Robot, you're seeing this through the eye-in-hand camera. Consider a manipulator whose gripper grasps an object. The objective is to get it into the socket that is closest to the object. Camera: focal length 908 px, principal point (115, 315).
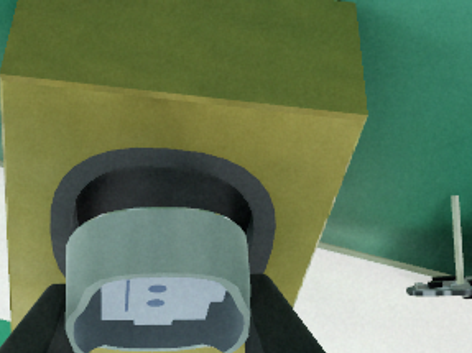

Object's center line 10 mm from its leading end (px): (157, 319)
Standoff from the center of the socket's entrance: 12.4 mm
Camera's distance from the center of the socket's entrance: 14.5 cm
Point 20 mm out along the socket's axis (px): (152, 343)
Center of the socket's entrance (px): (160, 240)
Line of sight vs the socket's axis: 49°
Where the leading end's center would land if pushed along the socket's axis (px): (160, 190)
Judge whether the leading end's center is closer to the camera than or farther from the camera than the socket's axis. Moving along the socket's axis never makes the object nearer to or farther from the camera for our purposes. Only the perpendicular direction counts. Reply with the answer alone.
Closer
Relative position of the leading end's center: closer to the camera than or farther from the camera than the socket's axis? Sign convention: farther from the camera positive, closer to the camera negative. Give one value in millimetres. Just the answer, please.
-11.3
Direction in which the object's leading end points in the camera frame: [-0.01, -0.93, 0.37]
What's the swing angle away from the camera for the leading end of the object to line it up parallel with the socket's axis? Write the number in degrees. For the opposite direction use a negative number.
14
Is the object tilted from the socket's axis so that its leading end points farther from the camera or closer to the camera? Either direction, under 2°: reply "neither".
Closer
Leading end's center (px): (155, 254)
